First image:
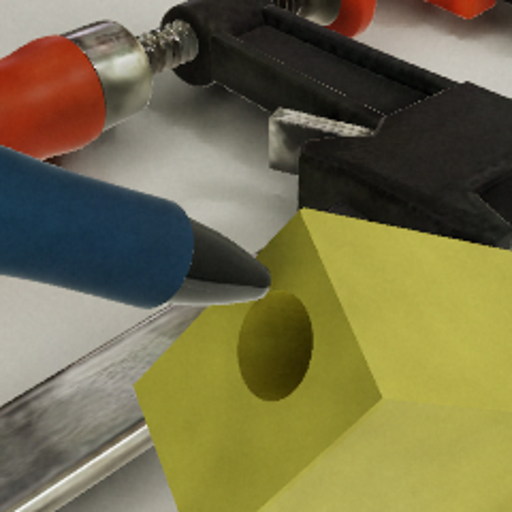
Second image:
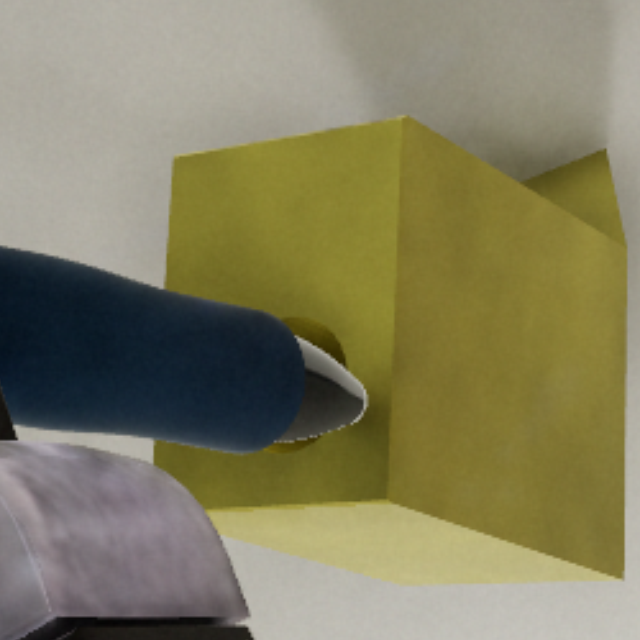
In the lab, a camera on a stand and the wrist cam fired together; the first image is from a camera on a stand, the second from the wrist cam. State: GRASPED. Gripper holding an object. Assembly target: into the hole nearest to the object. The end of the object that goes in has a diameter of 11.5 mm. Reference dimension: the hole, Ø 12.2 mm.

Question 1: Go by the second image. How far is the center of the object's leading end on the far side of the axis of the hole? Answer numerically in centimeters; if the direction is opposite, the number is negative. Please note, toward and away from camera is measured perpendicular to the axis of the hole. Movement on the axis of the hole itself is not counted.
-0.71
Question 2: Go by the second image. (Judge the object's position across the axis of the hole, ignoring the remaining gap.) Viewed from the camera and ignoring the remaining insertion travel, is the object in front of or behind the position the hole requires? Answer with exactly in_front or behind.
in_front
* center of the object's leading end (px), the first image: [259, 282]
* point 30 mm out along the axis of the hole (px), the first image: [42, 316]
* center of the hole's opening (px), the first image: [274, 345]
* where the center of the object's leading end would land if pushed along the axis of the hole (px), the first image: [265, 283]
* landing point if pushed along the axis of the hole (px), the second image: [353, 403]
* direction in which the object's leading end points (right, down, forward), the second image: [0.59, 0.14, 0.79]
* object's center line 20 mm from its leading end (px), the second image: [213, 374]
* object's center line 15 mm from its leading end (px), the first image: [158, 255]
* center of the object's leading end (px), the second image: [348, 401]
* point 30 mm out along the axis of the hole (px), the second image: [72, 301]
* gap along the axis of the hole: 0.09 cm
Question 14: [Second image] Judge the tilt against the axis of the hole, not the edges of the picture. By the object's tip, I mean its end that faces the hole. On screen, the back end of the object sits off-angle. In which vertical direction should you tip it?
Up
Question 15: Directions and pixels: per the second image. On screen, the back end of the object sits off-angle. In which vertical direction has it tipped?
Down
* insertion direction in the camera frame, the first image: [0.72, 0.08, 0.69]
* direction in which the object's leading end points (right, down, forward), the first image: [0.65, 0.15, 0.74]
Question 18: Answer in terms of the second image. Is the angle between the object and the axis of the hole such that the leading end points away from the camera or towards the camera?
away
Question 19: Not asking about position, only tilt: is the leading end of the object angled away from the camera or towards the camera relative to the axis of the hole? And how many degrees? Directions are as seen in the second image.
3° away
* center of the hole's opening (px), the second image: [287, 384]
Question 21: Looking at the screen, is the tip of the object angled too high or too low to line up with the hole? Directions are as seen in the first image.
Too low
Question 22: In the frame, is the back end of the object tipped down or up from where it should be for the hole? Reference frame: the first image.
up
